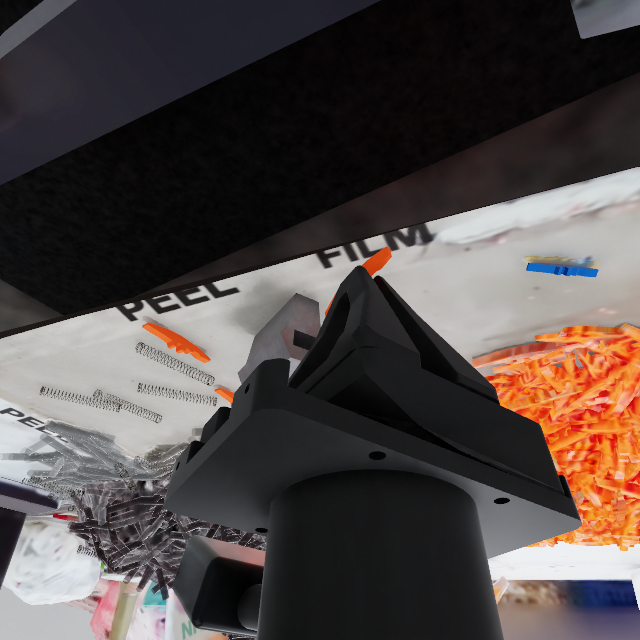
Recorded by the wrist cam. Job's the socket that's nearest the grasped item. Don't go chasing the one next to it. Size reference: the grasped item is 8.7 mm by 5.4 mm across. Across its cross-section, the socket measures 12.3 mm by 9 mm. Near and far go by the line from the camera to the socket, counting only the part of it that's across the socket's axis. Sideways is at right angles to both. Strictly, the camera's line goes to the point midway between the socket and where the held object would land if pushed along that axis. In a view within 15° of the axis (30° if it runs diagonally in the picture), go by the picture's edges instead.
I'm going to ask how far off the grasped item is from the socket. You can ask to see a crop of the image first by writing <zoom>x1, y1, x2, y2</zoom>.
<zoom>250, 280, 350, 380</zoom>
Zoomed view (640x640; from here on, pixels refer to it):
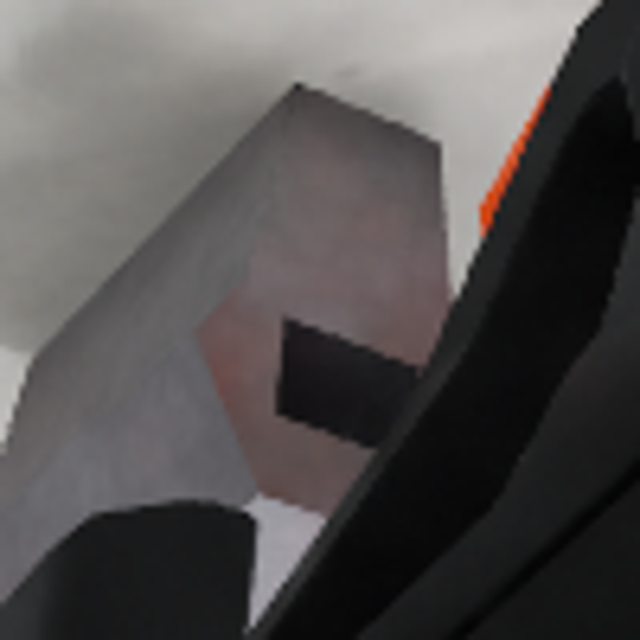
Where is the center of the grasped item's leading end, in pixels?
x=488, y=239
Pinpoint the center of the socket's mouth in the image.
x=348, y=390
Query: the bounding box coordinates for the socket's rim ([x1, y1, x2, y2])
[275, 316, 419, 464]
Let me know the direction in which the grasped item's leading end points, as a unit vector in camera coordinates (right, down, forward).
[-0.54, 0.55, 0.64]
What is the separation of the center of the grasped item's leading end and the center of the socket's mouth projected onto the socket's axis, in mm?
17.9
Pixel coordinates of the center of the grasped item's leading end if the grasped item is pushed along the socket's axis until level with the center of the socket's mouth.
x=365, y=347
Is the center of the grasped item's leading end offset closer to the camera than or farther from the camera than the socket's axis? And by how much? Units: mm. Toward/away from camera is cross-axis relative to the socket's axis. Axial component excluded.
4.3 mm farther
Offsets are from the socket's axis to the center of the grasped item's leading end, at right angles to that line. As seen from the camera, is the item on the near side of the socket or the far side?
far
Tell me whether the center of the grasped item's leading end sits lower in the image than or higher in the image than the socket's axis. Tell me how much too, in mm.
1.7 mm higher
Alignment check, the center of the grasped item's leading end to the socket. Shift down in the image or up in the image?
Down
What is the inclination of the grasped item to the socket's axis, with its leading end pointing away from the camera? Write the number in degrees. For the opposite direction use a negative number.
-5
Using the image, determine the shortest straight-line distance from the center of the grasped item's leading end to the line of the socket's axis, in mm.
4.6
